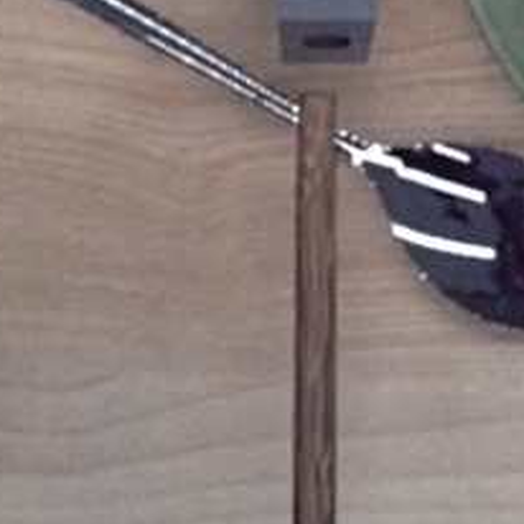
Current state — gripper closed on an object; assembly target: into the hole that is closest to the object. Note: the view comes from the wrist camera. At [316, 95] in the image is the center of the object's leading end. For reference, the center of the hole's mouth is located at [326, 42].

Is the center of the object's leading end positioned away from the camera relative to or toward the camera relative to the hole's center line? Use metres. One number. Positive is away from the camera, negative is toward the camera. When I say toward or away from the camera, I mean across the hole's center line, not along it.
-0.0002

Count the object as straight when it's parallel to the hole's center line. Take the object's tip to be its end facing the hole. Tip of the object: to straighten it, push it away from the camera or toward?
Toward

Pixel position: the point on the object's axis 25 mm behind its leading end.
[316, 230]

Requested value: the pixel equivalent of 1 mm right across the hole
5.2

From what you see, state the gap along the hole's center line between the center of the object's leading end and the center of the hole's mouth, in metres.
0.0105 m

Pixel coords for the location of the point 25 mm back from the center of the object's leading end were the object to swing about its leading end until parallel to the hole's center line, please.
[315, 232]

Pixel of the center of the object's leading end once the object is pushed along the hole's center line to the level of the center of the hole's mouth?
[317, 42]
